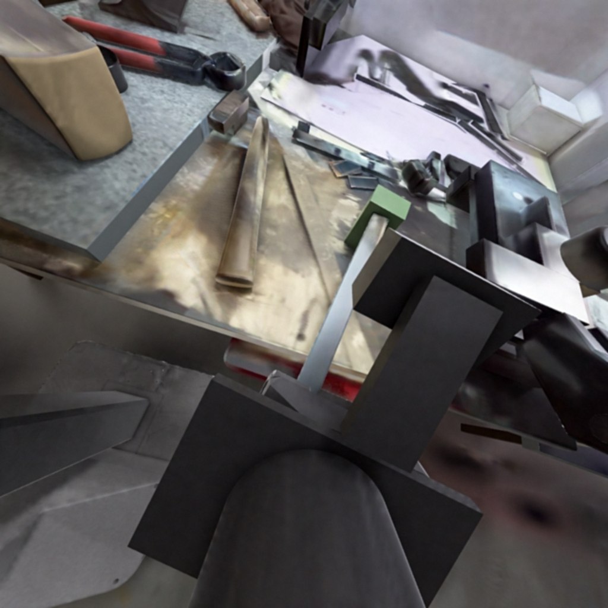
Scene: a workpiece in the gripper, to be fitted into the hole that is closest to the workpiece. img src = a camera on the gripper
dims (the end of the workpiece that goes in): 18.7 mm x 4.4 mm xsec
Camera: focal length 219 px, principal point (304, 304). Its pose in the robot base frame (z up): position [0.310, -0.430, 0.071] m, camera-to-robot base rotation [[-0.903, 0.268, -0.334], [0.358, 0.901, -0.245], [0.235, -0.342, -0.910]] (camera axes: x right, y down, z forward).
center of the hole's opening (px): (380, 217)
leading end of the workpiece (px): (380, 217)
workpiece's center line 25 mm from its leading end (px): (373, 234)
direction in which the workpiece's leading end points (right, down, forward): [0.42, -0.84, 0.34]
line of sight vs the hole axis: 39°
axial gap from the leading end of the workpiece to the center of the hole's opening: 1.5 mm
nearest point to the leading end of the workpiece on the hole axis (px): (379, 218)
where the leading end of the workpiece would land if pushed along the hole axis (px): (381, 216)

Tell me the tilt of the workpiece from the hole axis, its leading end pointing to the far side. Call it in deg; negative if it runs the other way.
-5

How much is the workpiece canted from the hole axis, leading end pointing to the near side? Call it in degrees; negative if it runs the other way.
5

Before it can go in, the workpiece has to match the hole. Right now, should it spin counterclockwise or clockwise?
clockwise

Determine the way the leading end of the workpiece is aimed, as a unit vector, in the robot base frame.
[-0.72, -0.69, 0.08]

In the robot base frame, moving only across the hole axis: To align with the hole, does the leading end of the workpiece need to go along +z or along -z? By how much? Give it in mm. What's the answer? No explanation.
-z, 1.7 mm

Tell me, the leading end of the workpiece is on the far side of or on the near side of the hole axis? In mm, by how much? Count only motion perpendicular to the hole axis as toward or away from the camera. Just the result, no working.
near side, 1.7 mm

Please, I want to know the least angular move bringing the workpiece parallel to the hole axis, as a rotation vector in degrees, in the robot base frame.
[3, -3, -1]

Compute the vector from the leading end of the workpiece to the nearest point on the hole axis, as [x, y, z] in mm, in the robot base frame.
[-0.1, 0.1, -1.7]
